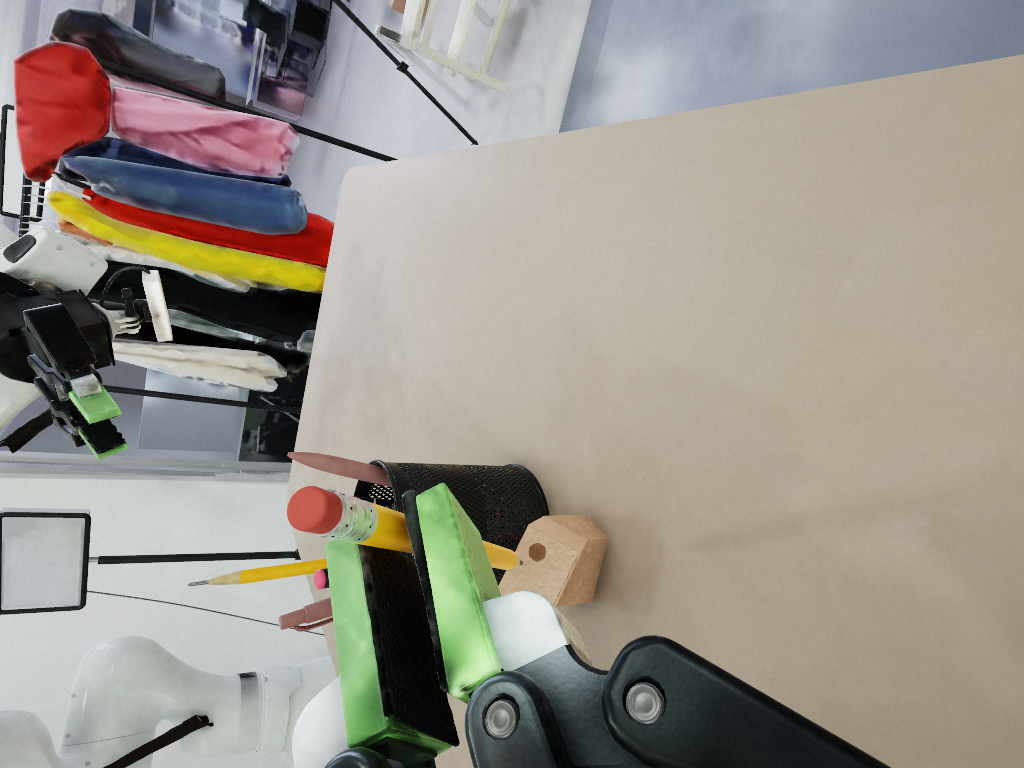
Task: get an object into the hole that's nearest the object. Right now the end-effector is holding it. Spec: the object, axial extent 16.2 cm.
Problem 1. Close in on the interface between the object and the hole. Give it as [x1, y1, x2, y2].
[500, 510, 600, 610]
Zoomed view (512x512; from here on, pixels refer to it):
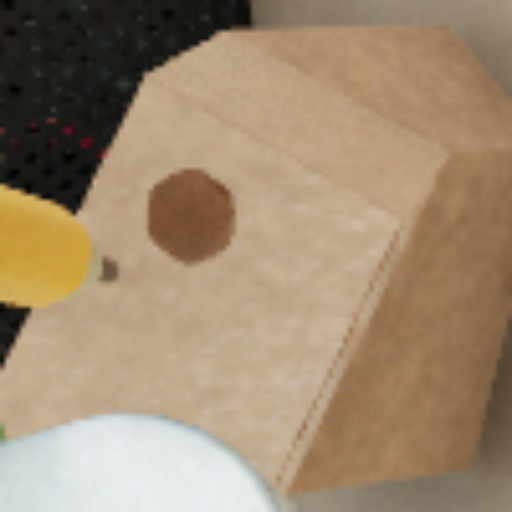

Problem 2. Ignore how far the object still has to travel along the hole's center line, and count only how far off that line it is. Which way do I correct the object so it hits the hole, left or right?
right

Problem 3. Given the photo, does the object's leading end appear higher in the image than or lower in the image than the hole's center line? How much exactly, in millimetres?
Lower, 1.7 mm

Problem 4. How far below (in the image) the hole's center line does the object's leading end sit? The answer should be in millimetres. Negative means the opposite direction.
+1.7

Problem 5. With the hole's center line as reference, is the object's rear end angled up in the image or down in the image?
Up

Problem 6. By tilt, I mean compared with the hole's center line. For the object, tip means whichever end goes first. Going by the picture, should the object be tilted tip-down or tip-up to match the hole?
tip-up

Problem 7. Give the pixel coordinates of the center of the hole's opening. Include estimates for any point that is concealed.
x=190, y=216

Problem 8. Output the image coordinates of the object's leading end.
x=110, y=271

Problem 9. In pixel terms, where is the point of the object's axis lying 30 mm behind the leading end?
x=28, y=250

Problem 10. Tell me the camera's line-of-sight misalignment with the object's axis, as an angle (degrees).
12 degrees

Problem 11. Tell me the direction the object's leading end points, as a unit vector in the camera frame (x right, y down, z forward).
[0.21, 0.35, 0.91]

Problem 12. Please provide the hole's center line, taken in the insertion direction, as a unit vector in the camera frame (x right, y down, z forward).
[0.22, 0.14, 0.96]

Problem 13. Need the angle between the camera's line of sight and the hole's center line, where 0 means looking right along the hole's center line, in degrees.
14 degrees

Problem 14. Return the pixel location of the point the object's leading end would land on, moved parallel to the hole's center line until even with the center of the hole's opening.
x=153, y=235
